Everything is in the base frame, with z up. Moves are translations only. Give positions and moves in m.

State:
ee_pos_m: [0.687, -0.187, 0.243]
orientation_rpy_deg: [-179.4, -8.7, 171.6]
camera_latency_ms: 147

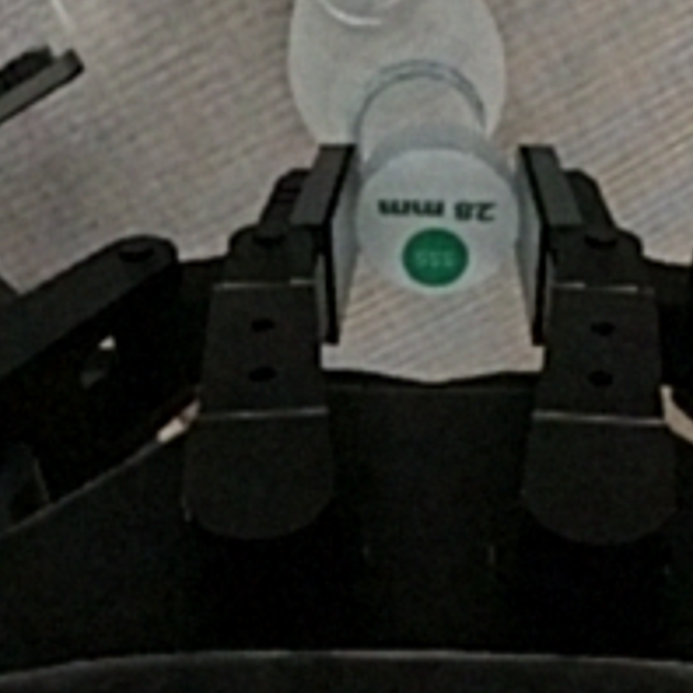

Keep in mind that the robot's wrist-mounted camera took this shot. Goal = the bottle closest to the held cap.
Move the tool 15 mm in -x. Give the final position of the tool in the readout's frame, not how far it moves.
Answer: [0.672, -0.187, 0.243]
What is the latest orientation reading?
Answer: [-179.4, -8.7, 171.6]
